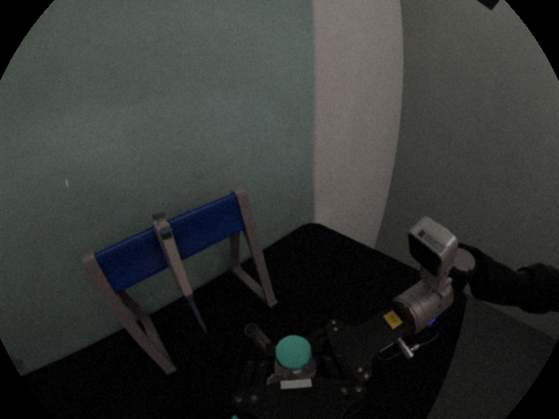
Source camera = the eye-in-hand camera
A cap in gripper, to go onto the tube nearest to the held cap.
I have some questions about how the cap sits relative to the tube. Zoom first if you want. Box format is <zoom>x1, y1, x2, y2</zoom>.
<zoom>250, 319, 350, 419</zoom>
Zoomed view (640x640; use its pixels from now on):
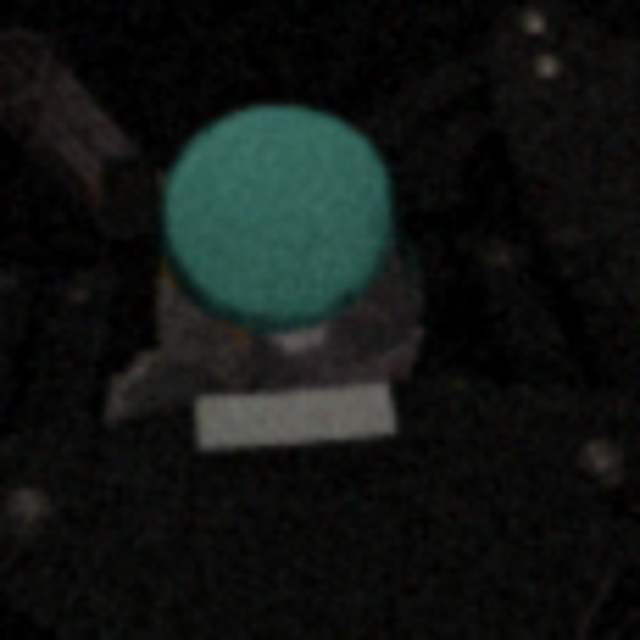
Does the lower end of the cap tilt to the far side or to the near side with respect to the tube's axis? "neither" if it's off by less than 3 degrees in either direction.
far side
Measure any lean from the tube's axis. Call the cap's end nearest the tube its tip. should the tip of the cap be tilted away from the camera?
no
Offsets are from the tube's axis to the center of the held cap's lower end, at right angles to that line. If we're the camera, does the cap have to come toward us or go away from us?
toward us
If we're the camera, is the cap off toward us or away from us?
away from us
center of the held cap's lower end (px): (275, 226)
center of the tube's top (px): (341, 292)
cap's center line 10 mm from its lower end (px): (277, 215)
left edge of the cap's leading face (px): (160, 210)
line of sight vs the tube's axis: 18 degrees
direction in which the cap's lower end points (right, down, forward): [0.03, 0.76, 0.65]
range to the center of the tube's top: 23.3 cm
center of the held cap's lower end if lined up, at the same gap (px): (350, 251)
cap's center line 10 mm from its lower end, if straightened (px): (277, 203)
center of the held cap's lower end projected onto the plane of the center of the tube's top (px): (272, 269)
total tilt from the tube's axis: 10 degrees
